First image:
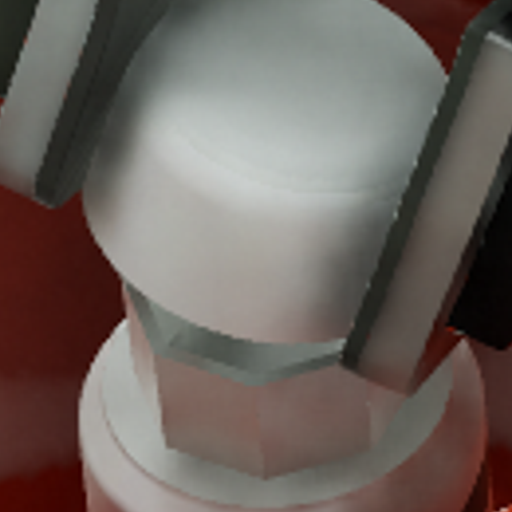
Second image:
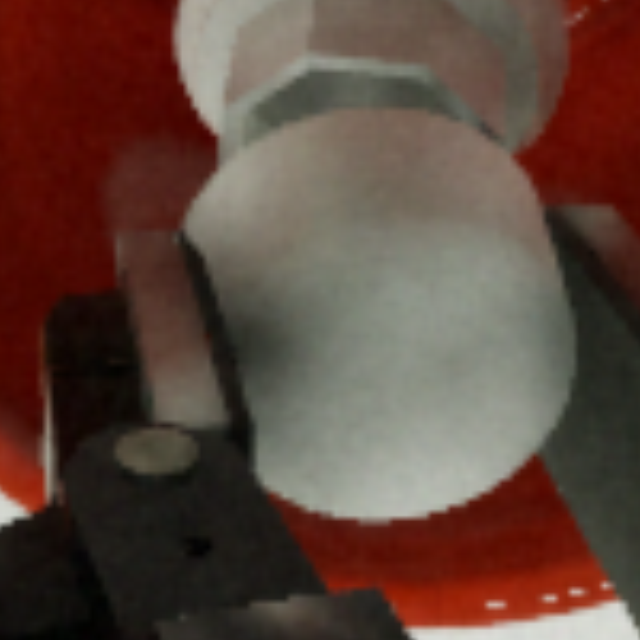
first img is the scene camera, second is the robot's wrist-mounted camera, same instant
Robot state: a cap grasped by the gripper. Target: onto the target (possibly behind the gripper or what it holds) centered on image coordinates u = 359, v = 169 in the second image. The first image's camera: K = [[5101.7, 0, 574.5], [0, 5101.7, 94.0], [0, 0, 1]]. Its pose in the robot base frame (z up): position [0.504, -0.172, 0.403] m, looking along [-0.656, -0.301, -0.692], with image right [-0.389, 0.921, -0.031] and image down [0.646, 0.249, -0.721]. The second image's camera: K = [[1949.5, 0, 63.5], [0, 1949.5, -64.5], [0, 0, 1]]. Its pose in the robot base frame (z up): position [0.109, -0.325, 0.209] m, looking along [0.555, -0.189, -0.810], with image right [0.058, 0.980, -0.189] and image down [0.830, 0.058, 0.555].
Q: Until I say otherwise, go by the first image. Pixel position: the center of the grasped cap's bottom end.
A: (261, 207)
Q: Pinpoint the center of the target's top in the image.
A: (270, 280)
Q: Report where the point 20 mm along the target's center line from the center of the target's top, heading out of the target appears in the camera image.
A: (253, 120)
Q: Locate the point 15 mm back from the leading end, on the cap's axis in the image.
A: (296, 88)
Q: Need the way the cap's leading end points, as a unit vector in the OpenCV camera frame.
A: [-0.24, 0.70, 0.68]
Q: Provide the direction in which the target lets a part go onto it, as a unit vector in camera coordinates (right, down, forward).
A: [0.03, 0.72, 0.69]
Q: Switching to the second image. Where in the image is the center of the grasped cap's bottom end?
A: (358, 266)
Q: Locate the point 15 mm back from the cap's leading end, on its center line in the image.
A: (395, 383)
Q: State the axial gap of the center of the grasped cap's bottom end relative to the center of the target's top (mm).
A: 10.8 mm
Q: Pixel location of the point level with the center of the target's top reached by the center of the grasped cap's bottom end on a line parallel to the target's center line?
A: (366, 182)
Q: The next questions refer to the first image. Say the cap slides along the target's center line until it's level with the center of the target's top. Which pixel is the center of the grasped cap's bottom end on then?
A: (270, 292)
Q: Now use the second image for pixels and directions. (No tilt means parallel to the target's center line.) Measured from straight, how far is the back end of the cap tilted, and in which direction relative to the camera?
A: 7°, toward the camera
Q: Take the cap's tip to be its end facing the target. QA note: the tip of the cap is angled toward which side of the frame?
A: Left
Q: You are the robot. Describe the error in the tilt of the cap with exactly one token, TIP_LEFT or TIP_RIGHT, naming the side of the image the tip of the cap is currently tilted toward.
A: TIP_LEFT
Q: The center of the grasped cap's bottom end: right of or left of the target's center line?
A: Right
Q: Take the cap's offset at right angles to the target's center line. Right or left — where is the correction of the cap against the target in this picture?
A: Left
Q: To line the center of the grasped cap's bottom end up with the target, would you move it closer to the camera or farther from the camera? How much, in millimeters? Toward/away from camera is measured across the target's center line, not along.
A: Closer, 1.4 mm
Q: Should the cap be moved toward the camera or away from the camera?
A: toward the camera
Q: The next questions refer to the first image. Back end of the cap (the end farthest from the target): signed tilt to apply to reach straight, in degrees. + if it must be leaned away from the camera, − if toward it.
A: 2°
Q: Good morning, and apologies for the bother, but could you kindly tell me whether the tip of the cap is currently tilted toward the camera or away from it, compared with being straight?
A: Away
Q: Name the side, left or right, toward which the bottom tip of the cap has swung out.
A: left
